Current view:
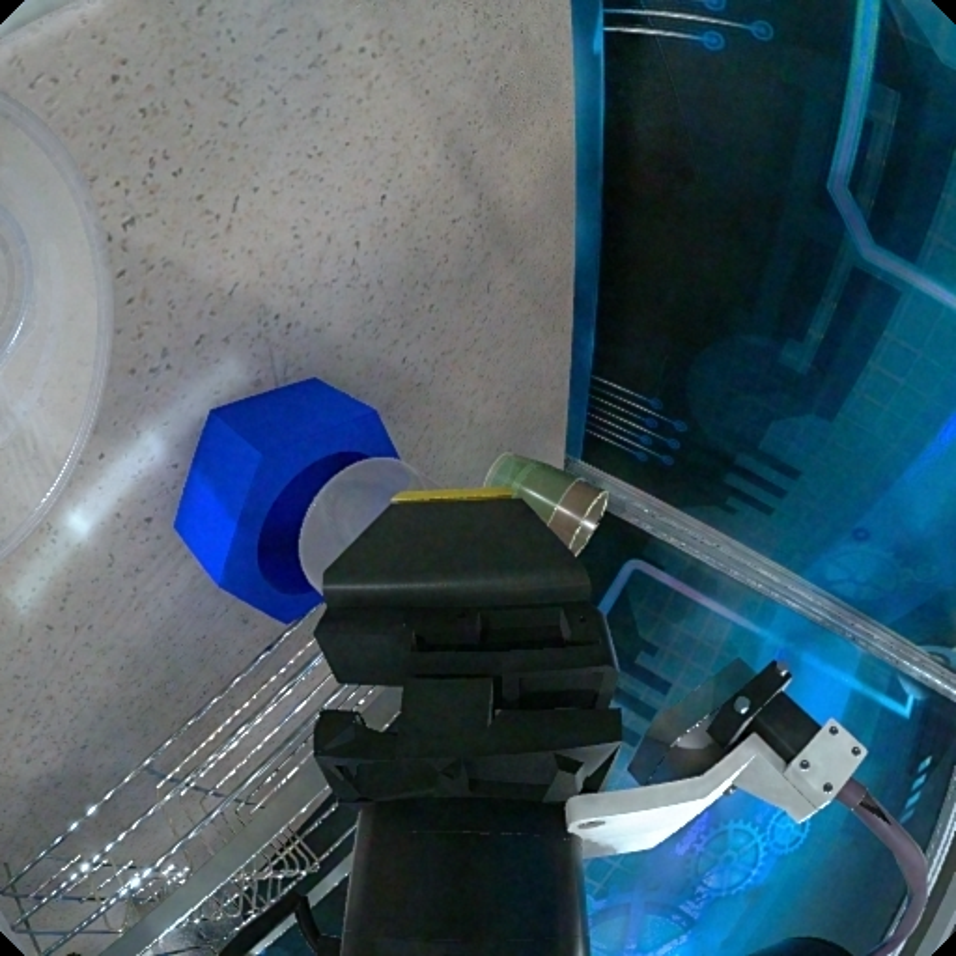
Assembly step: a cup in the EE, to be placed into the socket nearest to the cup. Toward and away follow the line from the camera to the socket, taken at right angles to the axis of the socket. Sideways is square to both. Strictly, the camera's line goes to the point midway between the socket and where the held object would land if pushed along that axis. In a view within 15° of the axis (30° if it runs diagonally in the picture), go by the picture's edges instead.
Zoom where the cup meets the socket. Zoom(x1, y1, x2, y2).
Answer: zoom(190, 400, 450, 660)
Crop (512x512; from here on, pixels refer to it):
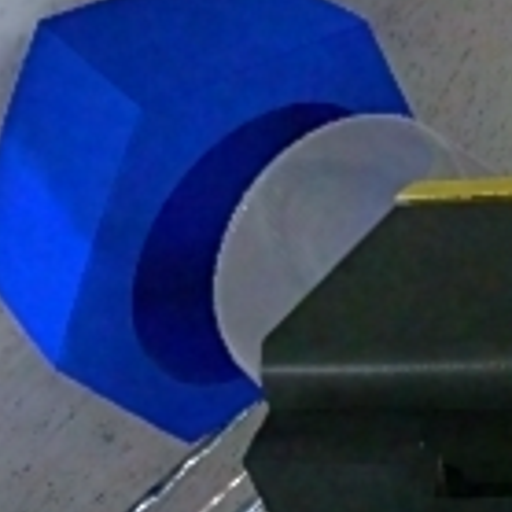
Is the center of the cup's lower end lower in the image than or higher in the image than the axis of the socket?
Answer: higher
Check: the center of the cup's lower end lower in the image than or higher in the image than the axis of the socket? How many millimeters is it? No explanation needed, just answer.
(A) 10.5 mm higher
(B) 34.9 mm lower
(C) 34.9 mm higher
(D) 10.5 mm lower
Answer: A
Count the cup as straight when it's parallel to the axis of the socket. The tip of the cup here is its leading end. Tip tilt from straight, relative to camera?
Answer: 15.0° away from the camera.
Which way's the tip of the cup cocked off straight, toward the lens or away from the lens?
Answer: Away
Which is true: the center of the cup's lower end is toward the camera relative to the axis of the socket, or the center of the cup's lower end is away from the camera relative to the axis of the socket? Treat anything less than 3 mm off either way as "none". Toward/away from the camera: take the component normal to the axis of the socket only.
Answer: away
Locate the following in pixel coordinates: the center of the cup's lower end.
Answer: (352, 261)
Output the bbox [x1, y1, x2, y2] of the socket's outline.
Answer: [131, 102, 383, 384]
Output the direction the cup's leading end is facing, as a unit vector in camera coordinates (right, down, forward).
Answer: [-0.70, -0.33, 0.63]
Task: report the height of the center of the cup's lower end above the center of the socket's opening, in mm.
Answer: 11.8
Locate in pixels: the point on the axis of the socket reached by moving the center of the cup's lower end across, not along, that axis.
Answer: (301, 277)
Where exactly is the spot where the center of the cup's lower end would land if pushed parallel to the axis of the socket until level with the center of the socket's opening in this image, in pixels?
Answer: (320, 236)
